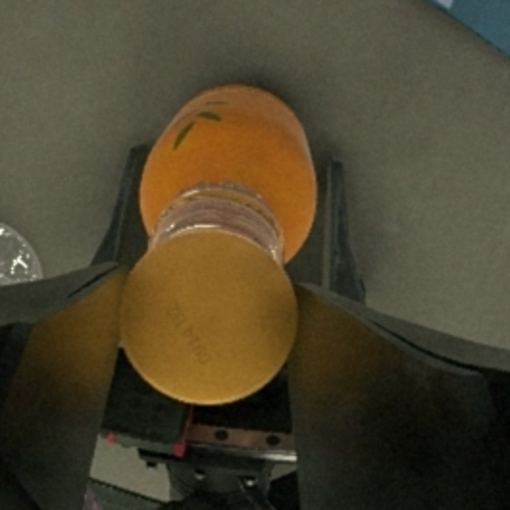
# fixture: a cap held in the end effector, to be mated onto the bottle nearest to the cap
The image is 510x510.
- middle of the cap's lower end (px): (206, 311)
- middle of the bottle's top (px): (210, 281)
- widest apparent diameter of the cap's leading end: 167 px
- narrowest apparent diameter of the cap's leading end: 160 px
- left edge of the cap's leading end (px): (124, 294)
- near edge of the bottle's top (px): (222, 224)
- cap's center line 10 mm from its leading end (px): (208, 320)
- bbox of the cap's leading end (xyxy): [123, 228, 289, 389]
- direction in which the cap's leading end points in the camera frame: [-0.08, 0.10, 0.99]
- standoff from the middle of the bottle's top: 1.35 cm
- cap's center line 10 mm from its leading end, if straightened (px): (201, 338)
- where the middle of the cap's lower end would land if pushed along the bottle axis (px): (213, 280)
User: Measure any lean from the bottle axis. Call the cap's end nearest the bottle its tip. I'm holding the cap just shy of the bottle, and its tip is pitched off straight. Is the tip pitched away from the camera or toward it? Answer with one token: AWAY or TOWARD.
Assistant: AWAY
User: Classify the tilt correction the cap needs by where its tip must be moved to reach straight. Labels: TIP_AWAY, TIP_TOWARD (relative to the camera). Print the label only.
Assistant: TIP_TOWARD
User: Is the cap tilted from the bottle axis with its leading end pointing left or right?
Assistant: left
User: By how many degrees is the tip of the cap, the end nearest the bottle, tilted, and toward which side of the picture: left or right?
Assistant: 4° to the left
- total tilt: 28 degrees
